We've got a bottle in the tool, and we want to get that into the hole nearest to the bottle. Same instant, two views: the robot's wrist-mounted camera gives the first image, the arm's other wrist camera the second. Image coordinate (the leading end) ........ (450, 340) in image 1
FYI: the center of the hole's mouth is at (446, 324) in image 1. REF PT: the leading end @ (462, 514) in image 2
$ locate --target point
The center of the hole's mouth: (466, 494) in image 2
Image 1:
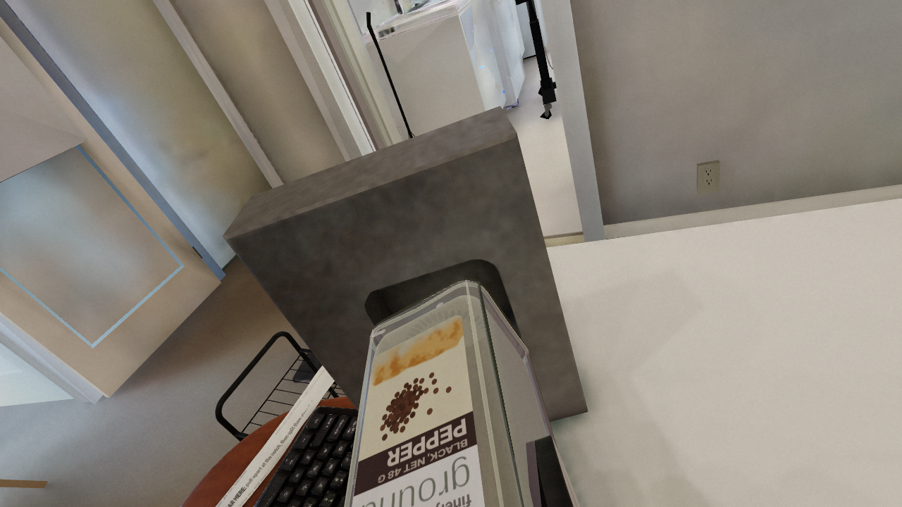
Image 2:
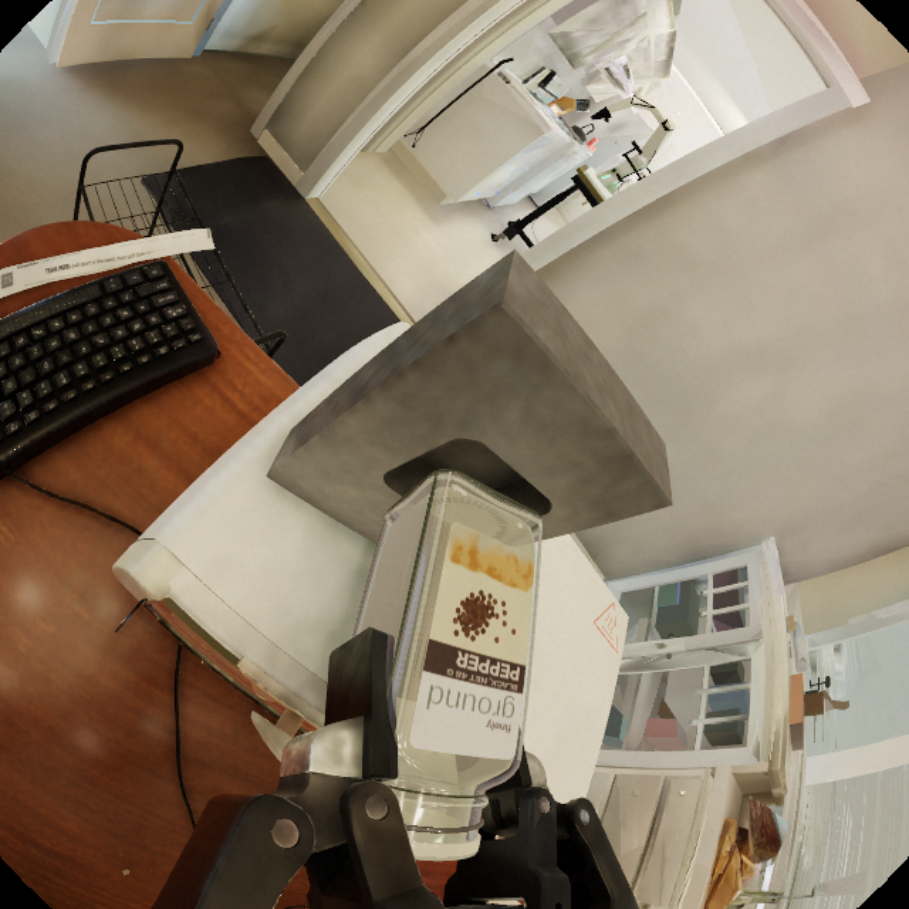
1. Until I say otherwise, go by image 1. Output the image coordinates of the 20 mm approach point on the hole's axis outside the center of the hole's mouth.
(450, 368)
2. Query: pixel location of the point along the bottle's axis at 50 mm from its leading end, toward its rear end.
(462, 482)
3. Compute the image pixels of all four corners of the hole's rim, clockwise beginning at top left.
(356, 296), (492, 252), (526, 349), (409, 382)
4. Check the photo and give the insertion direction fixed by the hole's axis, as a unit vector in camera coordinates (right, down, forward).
[-0.07, -0.56, 0.83]
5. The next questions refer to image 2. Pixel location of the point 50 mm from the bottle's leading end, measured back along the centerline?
(436, 659)
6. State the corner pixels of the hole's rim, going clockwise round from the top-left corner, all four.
(374, 477), (469, 431), (561, 510), (464, 537)
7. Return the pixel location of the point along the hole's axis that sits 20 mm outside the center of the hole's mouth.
(454, 545)
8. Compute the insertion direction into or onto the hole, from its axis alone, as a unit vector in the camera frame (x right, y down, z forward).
[0.20, -0.78, 0.60]
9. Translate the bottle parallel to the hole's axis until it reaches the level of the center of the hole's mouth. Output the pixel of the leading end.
(466, 495)
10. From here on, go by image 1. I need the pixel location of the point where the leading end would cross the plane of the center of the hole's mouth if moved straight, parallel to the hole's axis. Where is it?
(449, 324)
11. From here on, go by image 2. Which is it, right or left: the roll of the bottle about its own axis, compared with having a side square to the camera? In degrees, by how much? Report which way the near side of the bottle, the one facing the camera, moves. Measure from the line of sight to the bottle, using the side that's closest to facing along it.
Right, 29°
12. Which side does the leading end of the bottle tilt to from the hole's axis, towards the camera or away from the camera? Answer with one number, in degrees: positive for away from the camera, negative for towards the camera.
2
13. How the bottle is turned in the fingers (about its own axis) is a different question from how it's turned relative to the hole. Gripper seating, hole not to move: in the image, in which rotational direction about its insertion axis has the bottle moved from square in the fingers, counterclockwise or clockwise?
Counterclockwise
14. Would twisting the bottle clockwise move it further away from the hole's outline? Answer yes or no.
No
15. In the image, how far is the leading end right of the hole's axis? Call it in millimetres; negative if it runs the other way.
0.4
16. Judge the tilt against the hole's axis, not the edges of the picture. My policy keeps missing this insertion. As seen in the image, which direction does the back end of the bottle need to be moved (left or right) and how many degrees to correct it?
Left, 2 degrees
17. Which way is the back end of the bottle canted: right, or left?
It's canted right.
